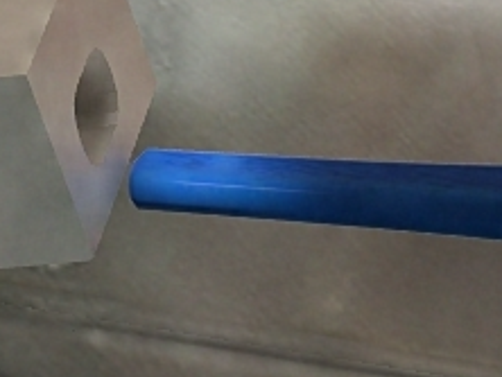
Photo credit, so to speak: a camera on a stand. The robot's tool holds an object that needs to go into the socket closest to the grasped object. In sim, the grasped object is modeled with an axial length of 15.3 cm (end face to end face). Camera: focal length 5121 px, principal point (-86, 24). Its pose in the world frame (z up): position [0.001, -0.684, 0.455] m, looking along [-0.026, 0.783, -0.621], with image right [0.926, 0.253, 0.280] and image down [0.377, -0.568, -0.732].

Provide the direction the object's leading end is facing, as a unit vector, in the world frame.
[-0.92, -0.01, -0.40]

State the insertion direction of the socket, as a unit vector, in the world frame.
[-0.82, 0.01, -0.57]

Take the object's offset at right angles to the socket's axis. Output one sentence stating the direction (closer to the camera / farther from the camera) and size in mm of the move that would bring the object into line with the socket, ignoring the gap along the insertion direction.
Move it 8.5 mm closer to the camera.

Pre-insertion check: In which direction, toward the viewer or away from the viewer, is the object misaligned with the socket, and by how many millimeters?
Away from the viewer, 8.5 mm

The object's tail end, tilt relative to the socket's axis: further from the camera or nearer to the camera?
Further

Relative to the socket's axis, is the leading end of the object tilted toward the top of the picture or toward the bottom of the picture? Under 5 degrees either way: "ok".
Up

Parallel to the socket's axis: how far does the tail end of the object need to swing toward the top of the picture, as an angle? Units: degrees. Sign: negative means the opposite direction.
8.6

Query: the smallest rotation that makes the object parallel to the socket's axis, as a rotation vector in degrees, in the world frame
[0, -11, -1]
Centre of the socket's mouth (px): (96, 106)
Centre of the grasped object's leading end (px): (132, 178)
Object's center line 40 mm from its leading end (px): (446, 196)
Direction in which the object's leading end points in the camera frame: [-0.96, -0.05, 0.27]
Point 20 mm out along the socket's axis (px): (247, 91)

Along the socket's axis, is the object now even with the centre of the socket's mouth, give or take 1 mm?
Yes
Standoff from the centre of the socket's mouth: 0.6 mm
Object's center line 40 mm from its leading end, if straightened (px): (435, 150)
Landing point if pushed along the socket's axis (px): (127, 179)
